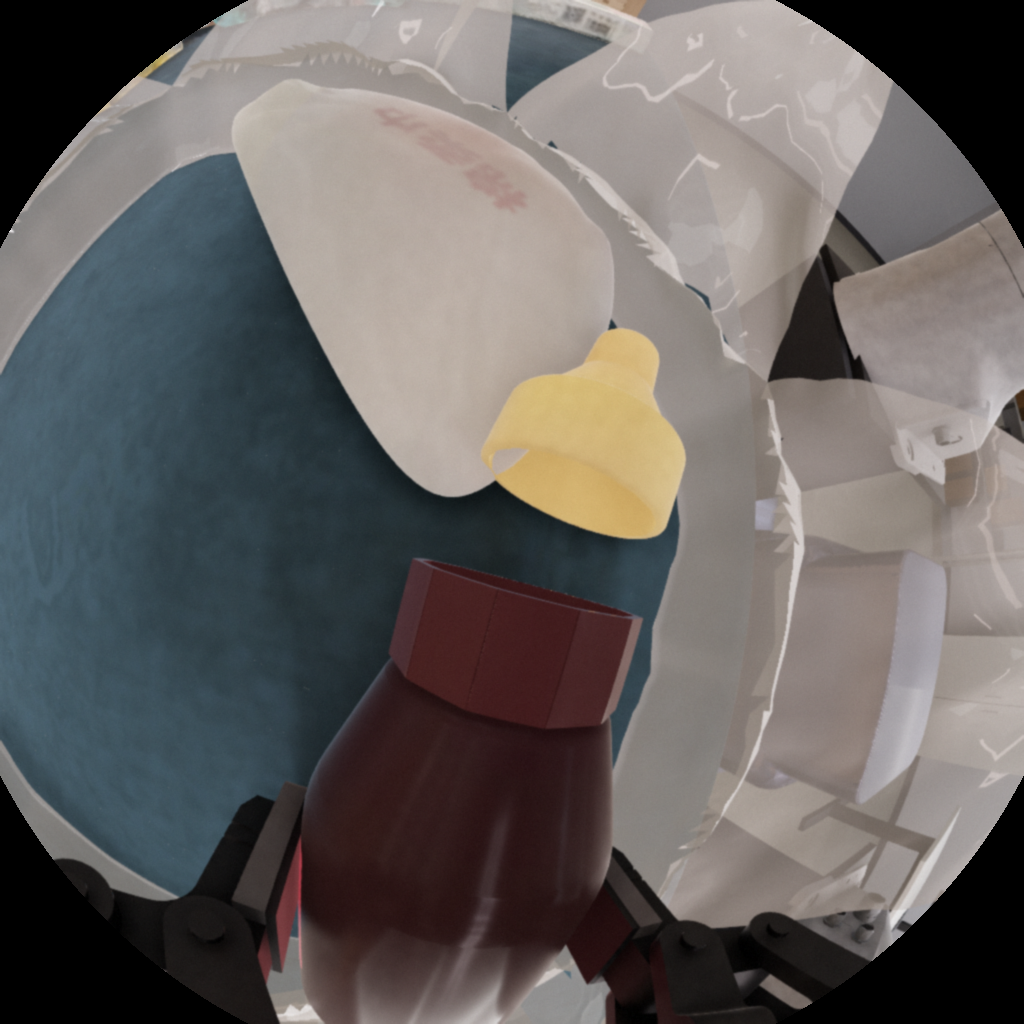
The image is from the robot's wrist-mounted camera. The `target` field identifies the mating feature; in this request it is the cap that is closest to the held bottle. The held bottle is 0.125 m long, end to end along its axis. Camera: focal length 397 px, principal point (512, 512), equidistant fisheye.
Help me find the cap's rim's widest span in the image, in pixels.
179
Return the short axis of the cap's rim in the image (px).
58
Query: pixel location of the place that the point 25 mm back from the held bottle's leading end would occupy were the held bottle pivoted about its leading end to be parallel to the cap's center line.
(464, 727)
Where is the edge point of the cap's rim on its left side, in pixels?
(488, 463)
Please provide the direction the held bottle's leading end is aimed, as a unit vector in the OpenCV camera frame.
[0.26, -0.96, 0.12]
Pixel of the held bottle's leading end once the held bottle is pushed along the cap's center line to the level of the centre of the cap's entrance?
(580, 465)
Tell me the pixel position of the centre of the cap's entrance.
(569, 497)
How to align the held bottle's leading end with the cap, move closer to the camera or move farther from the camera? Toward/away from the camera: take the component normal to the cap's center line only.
Farther
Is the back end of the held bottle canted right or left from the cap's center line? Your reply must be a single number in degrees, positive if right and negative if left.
9
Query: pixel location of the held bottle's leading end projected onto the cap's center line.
(528, 594)
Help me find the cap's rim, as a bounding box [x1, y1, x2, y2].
[488, 448, 655, 536]
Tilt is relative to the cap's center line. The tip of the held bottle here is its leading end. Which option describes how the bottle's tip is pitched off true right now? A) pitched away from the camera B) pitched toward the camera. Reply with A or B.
B
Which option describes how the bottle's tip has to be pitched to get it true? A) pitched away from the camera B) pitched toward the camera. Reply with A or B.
A
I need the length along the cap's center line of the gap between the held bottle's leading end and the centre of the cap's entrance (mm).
22.6
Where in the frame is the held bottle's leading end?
(528, 588)
